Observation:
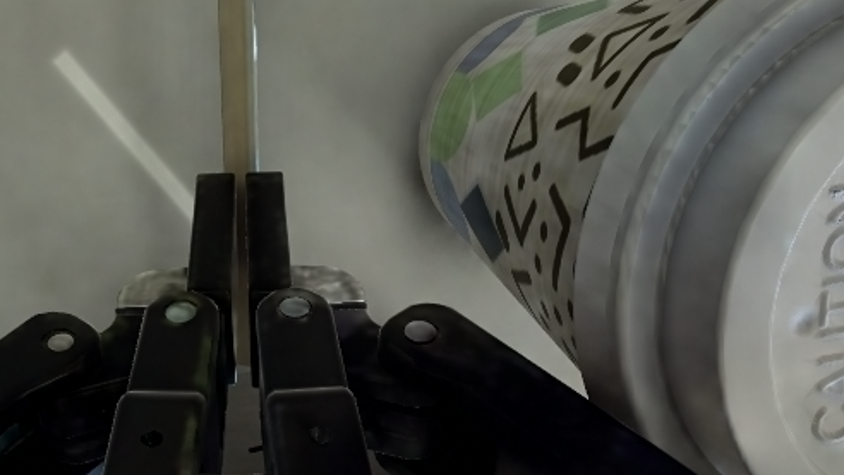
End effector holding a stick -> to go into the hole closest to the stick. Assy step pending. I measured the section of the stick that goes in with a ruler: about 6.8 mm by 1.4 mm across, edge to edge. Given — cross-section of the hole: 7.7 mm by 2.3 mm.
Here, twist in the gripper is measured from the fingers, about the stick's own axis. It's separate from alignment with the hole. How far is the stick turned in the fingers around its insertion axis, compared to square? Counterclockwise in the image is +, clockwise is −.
-20°
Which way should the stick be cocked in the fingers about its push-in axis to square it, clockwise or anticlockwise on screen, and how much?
anticlockwise, 20°
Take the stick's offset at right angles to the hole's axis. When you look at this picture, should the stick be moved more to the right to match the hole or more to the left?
right
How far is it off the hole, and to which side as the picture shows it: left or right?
0.7 mm to the left
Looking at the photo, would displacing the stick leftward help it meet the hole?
No
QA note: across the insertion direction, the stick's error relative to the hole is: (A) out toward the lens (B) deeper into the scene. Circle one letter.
B
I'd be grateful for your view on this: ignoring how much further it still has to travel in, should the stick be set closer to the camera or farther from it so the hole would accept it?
closer
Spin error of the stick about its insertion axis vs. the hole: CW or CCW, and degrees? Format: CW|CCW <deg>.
CW 32
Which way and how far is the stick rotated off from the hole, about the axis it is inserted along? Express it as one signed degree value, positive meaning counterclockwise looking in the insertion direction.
-32°
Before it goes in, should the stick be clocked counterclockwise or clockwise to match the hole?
counterclockwise
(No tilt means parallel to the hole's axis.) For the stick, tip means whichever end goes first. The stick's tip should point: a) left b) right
b
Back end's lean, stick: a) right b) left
a
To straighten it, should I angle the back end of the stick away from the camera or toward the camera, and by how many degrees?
Away from the camera, 6 degrees
